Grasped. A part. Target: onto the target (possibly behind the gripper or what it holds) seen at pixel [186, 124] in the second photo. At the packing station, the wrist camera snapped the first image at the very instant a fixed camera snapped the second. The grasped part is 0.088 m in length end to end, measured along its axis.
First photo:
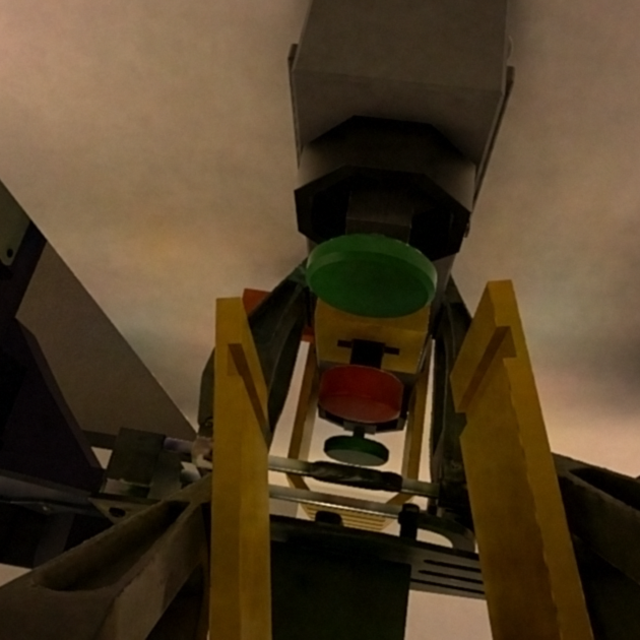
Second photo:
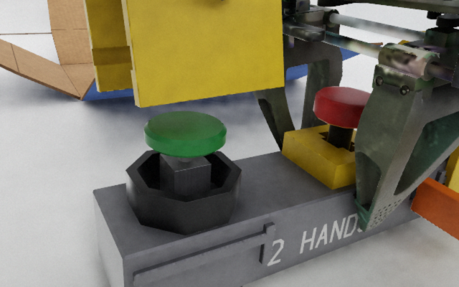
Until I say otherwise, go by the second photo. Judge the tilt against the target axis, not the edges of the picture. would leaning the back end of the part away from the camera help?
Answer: no
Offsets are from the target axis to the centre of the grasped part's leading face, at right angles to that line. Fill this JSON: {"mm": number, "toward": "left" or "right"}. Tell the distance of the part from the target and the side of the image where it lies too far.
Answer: {"mm": 1.7, "toward": "left"}
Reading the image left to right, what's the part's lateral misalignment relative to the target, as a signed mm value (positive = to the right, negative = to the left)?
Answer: -1.7 mm
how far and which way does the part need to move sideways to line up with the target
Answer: 1.7 mm right
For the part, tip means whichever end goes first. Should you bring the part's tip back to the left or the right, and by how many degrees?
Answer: The left, 7°
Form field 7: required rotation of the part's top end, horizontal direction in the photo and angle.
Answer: Right, 7°
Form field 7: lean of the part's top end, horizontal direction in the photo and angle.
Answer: Left, 7°
